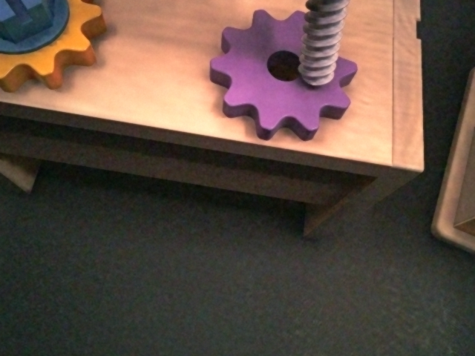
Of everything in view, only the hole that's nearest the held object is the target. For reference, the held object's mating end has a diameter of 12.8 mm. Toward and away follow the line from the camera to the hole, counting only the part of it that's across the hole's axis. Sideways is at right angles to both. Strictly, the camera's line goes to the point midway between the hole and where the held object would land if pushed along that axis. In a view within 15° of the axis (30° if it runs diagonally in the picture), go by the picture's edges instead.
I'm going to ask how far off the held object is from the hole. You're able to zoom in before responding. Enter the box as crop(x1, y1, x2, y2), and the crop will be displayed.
crop(230, 0, 420, 190)
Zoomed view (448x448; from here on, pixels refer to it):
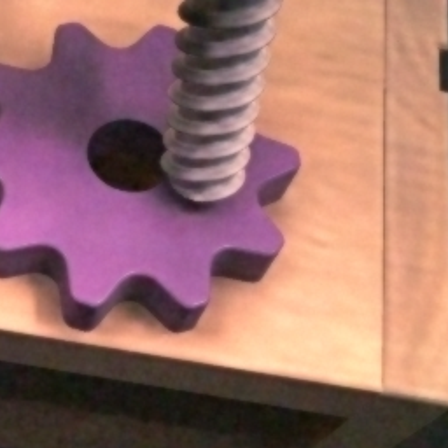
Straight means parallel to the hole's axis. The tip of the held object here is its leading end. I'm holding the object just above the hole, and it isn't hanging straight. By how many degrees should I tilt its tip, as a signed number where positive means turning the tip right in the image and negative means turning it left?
-11°
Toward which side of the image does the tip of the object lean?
Right
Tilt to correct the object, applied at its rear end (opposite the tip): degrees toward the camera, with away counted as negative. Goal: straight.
12°
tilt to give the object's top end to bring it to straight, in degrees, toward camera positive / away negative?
+12°
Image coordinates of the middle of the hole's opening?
[129, 154]
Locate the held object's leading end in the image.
[206, 178]
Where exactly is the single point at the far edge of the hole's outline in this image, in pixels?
[142, 122]
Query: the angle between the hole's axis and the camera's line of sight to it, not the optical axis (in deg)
38 degrees
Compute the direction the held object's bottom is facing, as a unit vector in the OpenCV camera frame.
[0.03, 0.57, 0.82]
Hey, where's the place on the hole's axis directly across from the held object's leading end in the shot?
[132, 145]
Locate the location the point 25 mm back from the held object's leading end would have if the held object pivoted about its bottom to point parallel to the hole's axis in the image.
[259, 61]
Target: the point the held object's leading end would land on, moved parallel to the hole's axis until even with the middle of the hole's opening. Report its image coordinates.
[202, 187]
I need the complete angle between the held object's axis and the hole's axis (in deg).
16 degrees
